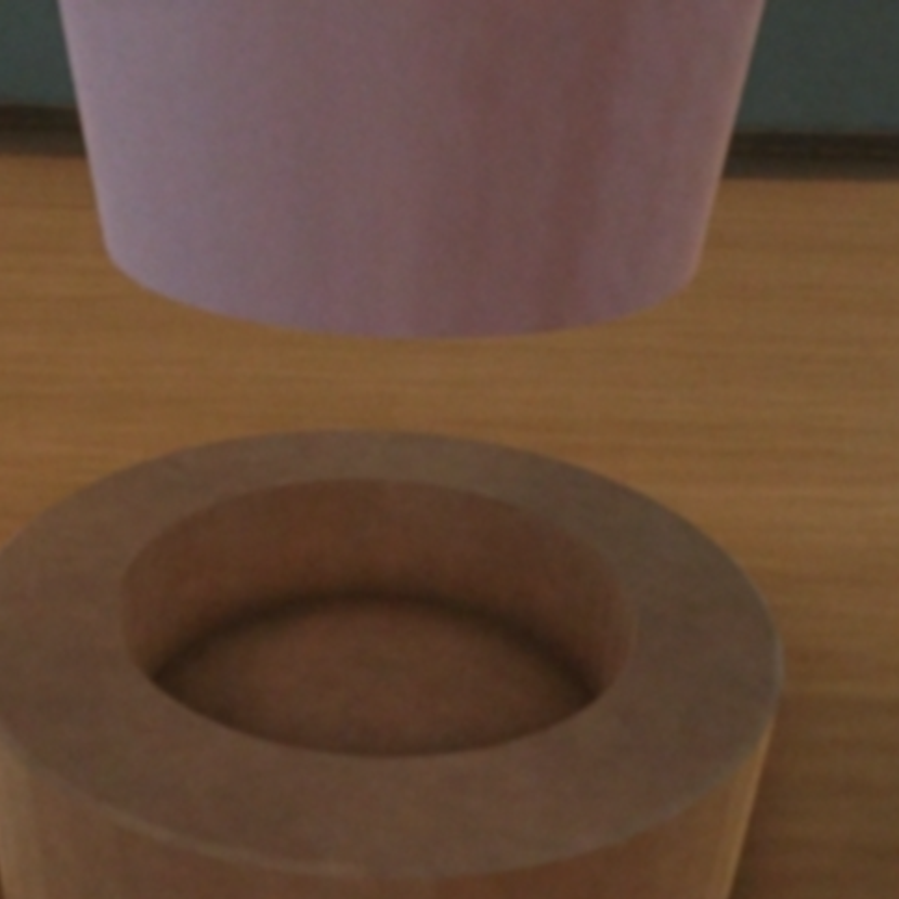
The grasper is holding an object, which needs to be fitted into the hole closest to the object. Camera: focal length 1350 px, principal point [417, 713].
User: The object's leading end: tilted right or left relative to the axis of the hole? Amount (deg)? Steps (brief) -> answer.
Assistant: Leading end at [403, 237]
10 mm back along its center line: [407, 94]
If it were straight, that would be at [409, 94]
The difference has a component of 2.0 px left
At about 14.03 px/mm, that's 2.0 / 14.03 = 0.1 mm
Its back end leans asin(0.1 / 10) = 1° that way, so its leading end points right
Answer: 1 degree right
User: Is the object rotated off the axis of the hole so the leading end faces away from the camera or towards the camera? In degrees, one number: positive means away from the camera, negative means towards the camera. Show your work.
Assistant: If it were straight, the object would be seen about 73° from end-on
It's seen about 74° from end-on
Its back end leans 74 - 73 = 1° away from the camera, so its leading end points towards the camera
Answer: -1
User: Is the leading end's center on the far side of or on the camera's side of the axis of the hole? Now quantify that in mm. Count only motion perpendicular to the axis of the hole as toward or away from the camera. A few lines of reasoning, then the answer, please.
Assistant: Leading end at [403, 237], hole at [378, 596]
Gap along the axis ≈ 34.5 mm
Pushed straight in, it lands at [386, 622]
Its miss has a component of 24.9 px towards the camera
Scale that way ≈ 5.78 px/mm
Offset = 24.9 / 5.78 = 4.3 mm
Answer: 4.3 mm to the camera's side
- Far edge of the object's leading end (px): [405, 165]
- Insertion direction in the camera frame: [-0.05, 0.80, 0.59]
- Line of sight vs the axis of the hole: 58 degrees
